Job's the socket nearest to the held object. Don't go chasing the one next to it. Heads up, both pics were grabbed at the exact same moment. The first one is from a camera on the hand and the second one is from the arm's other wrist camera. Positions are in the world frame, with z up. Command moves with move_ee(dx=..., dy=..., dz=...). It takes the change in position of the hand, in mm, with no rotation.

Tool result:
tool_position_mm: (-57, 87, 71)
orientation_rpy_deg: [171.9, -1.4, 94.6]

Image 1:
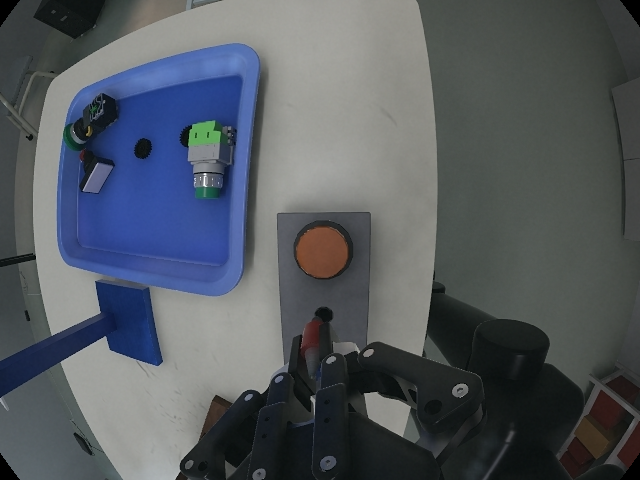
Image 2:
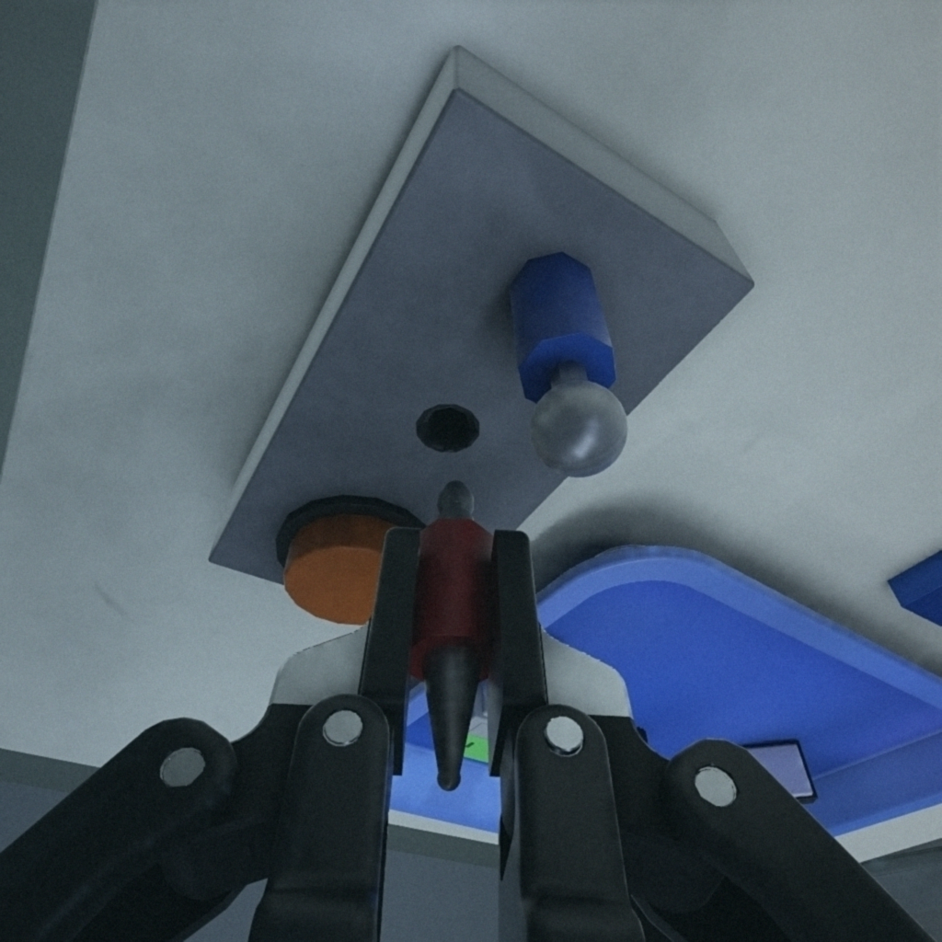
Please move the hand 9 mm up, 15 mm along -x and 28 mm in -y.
move_ee(dx=-15, dy=-28, dz=9)

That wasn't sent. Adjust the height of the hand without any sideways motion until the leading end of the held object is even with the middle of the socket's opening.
move_ee(dx=0, dy=0, dz=-15)
